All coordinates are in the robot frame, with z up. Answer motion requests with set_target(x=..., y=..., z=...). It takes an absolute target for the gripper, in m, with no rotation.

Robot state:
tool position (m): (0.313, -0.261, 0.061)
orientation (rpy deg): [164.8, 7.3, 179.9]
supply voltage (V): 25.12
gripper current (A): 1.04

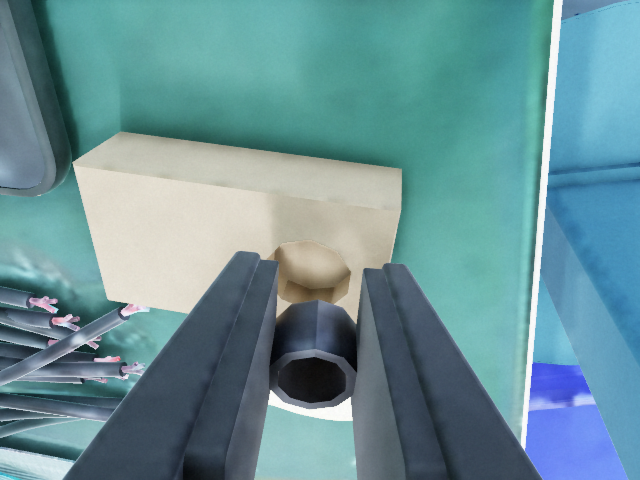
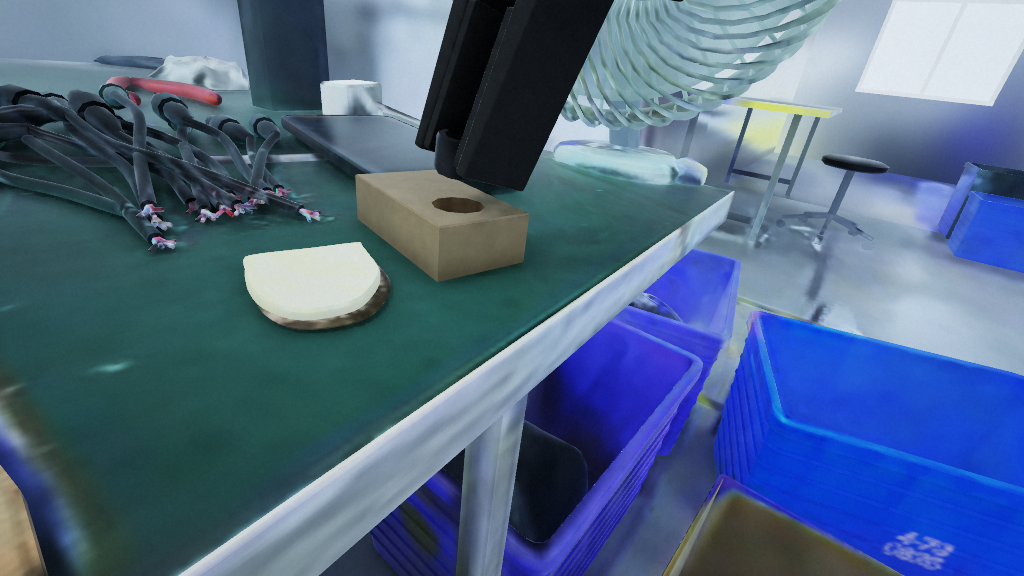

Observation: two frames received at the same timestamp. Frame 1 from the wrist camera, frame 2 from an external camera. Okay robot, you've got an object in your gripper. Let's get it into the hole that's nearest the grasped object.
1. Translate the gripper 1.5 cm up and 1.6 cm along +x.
set_target(x=0.329, y=-0.261, z=0.076)
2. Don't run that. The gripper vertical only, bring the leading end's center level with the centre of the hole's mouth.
set_target(x=0.313, y=-0.261, z=0.049)
